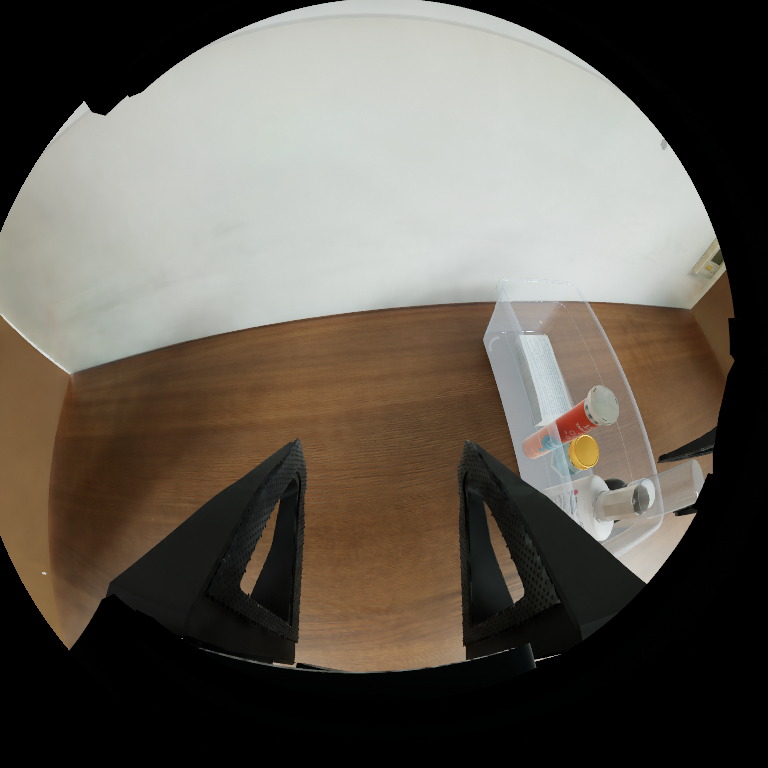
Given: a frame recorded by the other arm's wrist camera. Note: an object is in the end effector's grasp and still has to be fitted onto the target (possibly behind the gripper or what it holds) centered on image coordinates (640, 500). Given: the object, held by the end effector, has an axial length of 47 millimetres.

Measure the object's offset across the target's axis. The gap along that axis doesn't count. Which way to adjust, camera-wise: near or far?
Near.
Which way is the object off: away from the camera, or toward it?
away
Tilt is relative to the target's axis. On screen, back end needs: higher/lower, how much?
Lower, 5°
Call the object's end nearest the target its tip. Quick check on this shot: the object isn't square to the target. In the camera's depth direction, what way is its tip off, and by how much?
Toward the camera, 11°
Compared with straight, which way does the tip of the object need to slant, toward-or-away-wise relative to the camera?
Away from the camera
